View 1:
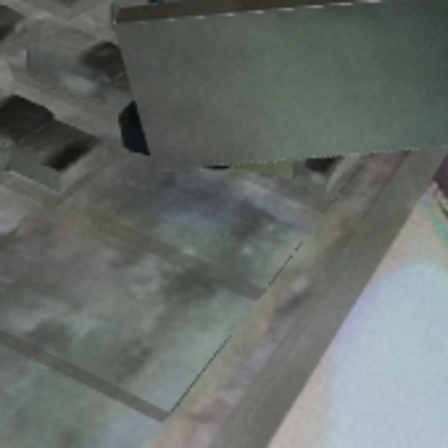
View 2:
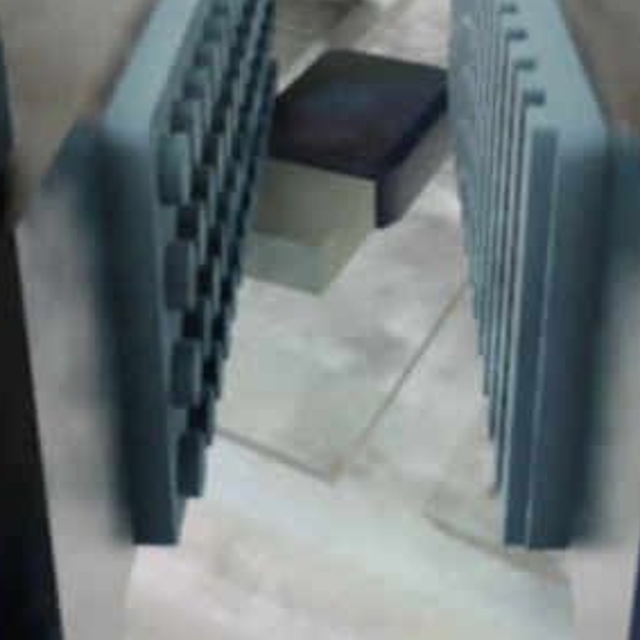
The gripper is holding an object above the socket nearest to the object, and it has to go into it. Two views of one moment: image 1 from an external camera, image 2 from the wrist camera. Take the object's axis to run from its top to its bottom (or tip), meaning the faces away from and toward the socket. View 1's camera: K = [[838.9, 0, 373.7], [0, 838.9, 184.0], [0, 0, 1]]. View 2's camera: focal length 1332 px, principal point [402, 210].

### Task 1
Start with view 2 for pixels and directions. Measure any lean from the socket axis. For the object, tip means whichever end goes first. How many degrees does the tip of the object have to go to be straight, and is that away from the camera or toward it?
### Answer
10°, away from the camera
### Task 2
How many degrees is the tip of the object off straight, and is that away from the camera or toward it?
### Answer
10°, toward the camera
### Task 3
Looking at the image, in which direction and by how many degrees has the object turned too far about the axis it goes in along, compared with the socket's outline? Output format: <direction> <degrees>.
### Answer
counterclockwise 5
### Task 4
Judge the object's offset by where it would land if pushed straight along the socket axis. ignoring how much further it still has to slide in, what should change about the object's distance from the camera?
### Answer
make it farther
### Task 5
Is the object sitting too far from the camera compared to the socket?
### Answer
No
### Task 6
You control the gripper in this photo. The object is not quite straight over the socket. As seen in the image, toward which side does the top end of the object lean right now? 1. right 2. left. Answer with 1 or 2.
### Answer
1
